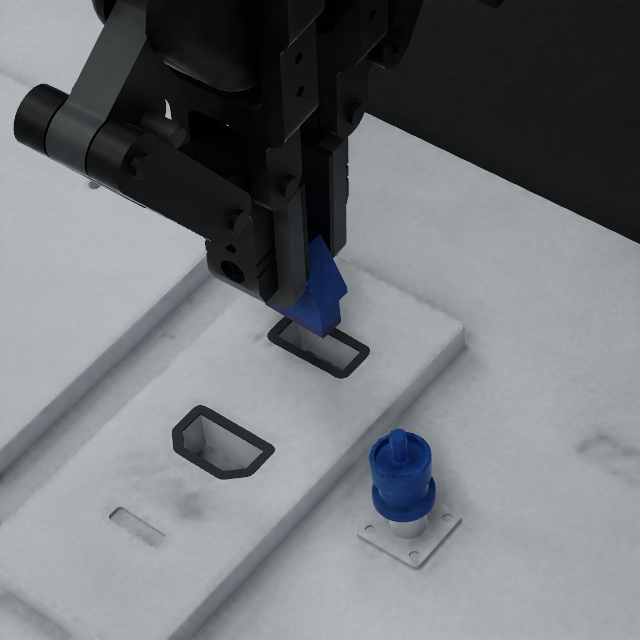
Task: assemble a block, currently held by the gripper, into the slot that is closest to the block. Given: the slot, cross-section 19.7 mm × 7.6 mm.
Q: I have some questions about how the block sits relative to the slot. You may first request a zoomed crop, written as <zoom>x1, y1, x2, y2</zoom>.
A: <zoom>200, 250, 390, 440</zoom>
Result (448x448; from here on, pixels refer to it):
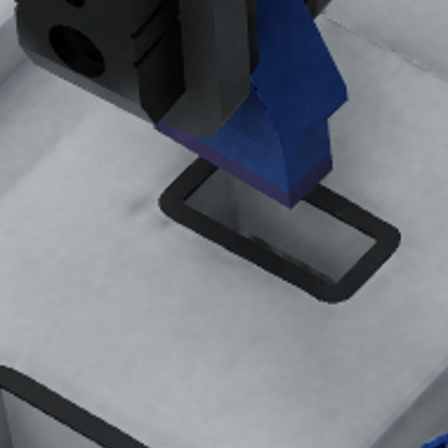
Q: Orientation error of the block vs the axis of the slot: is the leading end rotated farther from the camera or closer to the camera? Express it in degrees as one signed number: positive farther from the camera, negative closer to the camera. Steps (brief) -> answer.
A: Leading end at (243, 149)
10 mm back along its center line: (233, 83)
If it were straight, that would be at (234, 81)
The difference has a component of 1.1 px closer to the camera
At about 7.56 px/mm, that's 1.1 / 7.56 = 0.1 mm
Its back end leans asin(0.1 / 10) = 1° that way, so its leading end points farther from the camera
Final answer: 1
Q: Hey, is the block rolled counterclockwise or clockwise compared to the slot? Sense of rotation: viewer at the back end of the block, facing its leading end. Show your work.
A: Across its leading end, its midline runs from (221, 170) to (264, 129)
Matched to the slot, that would run from (222, 170) to (263, 128)
So it's rolled about 2° clockwise
Final answer: clockwise
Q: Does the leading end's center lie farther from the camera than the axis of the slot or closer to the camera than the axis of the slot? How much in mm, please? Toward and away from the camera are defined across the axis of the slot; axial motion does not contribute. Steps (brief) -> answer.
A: Leading end at (243, 149), slot at (279, 220)
Gap along the axis ≈ 9.2 mm
Pushed straight in, it lands at (251, 210)
Its miss has a component of 13.3 px farther from the camera
Scale that way ≈ 7.53 px/mm
Offset = 13.3 / 7.53 = 1.8 mm
Final answer: farther, 1.8 mm
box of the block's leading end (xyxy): [153, 89, 333, 211]
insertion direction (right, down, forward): [0.08, 0.66, 0.75]
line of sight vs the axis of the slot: 41°
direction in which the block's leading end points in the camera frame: [0.09, 0.65, 0.76]
